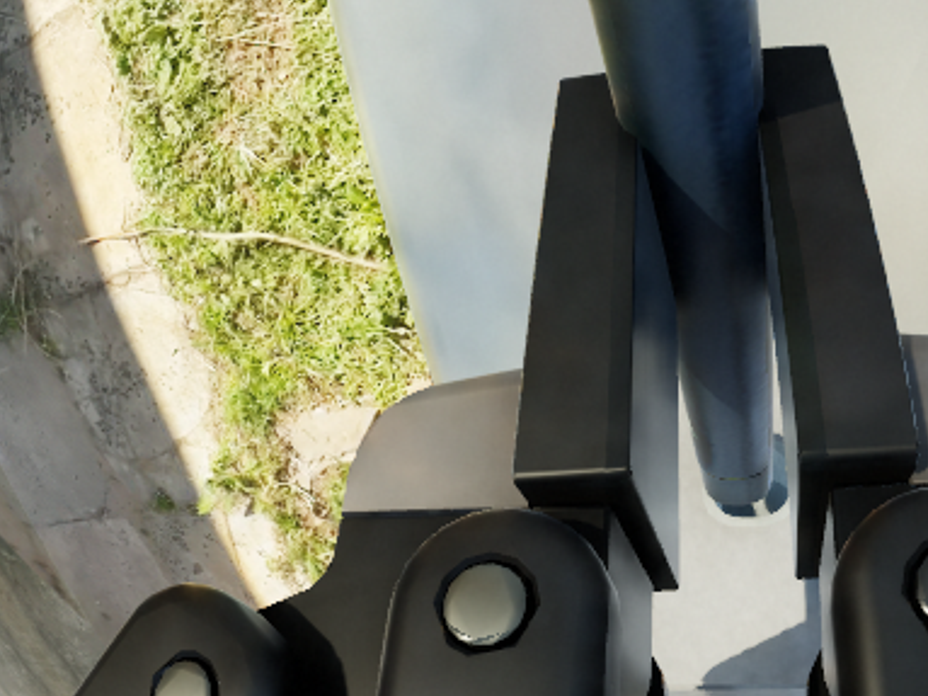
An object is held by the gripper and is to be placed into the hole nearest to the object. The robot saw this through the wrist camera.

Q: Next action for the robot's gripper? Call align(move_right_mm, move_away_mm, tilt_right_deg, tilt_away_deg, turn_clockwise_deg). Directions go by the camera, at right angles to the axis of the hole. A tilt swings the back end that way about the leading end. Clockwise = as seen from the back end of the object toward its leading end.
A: align(1.8, 0.1, -3, 3, 0)
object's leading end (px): (737, 475)
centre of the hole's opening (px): (750, 481)
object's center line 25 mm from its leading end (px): (729, 398)
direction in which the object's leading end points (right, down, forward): [0.17, 0.41, 0.90]
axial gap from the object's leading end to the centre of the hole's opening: 3.3 mm
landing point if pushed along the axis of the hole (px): (739, 484)
